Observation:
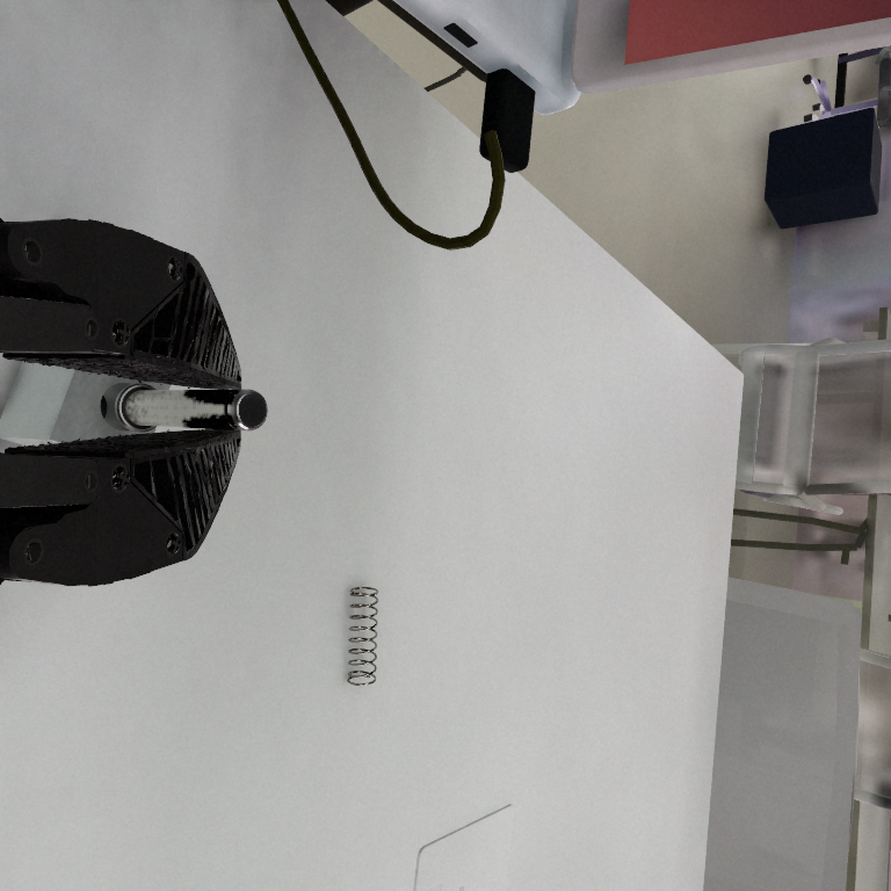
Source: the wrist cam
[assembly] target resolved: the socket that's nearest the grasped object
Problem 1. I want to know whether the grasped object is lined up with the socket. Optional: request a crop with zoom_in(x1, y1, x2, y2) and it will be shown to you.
zoom_in(40, 300, 260, 520)
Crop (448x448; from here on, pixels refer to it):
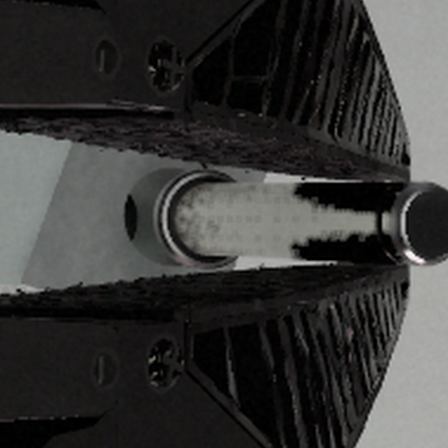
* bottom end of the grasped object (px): (201, 219)
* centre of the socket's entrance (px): (174, 217)
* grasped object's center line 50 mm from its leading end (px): (397, 223)
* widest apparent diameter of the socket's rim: 100 px
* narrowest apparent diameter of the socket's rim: 96 px
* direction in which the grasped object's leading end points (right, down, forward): [-0.79, -0.05, 0.62]
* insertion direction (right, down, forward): [-0.78, -0.03, 0.62]
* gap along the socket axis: 16.3 mm
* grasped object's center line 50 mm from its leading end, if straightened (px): (394, 218)
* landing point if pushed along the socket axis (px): (151, 219)

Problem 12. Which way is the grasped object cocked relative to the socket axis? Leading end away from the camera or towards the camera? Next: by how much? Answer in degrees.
towards, 1 deg

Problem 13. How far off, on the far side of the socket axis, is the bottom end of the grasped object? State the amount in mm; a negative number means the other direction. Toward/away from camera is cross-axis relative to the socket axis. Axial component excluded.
-3.7

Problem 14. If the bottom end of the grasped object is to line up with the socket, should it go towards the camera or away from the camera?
away
